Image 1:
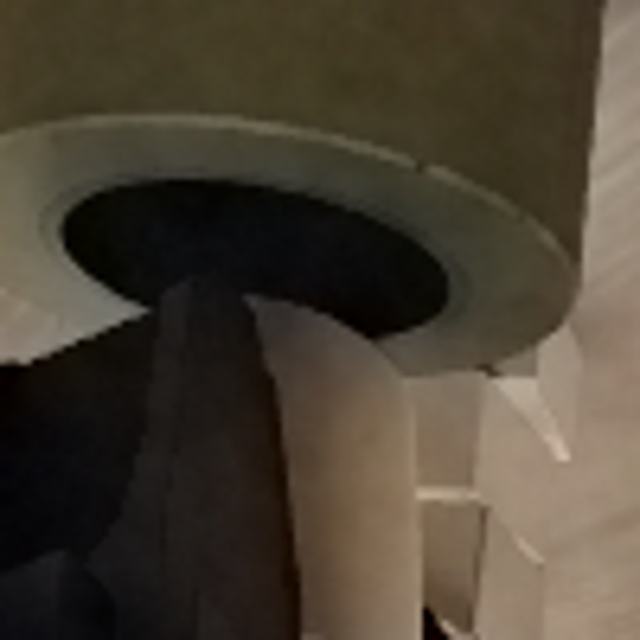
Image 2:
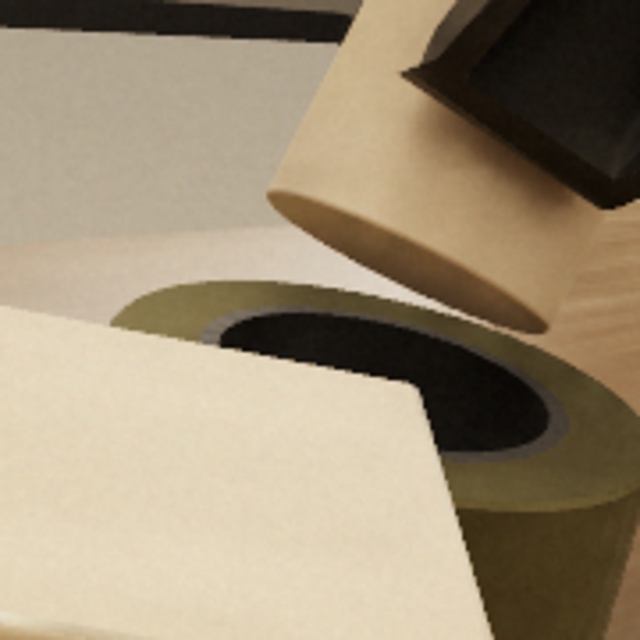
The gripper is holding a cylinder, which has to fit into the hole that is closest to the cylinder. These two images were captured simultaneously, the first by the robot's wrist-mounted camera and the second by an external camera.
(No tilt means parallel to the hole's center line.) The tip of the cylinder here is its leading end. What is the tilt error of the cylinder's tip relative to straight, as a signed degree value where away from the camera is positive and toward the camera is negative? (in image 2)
-23°

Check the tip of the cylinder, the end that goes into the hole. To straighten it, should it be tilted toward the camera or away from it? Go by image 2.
Away from it

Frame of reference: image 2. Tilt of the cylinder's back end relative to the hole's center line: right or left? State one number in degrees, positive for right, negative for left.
12

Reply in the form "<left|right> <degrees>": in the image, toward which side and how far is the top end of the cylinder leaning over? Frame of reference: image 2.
right 12

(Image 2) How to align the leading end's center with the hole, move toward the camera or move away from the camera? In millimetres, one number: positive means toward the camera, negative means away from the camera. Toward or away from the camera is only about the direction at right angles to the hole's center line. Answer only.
-4

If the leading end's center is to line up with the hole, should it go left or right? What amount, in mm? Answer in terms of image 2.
Right, 1 mm
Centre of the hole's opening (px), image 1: (254, 267)
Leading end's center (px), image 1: (240, 424)
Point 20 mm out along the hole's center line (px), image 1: (216, 505)
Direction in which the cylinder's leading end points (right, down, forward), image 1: [0.03, -0.64, 0.77]
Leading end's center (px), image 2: (405, 266)
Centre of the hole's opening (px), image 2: (384, 376)
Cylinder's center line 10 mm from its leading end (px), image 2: (453, 167)
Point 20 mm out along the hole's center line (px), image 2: (434, 172)
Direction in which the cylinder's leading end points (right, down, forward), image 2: [-0.44, 0.89, -0.10]
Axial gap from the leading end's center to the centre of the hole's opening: 12 mm
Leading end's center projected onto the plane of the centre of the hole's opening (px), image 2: (375, 389)
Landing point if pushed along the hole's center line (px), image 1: (262, 286)

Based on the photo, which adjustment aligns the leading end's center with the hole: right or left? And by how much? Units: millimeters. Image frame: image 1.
Left, 1 mm

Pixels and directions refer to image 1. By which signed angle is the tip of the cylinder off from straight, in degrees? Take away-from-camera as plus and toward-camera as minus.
+26°

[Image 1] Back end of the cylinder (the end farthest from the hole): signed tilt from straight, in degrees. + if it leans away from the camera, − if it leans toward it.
-26°
